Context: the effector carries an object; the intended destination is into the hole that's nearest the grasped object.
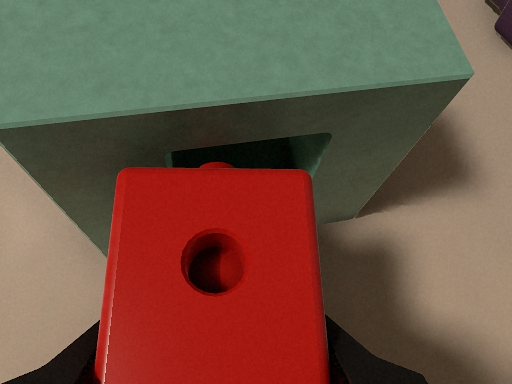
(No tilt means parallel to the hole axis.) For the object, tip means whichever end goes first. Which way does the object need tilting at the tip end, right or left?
Left
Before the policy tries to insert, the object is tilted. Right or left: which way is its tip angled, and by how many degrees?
Right, 9 degrees
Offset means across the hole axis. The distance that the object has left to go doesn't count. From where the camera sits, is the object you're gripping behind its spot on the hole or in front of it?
In front
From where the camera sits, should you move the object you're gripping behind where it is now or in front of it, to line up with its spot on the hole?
Behind
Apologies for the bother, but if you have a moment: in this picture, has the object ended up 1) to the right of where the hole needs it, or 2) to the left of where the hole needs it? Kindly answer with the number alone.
2
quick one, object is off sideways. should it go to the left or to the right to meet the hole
to the right
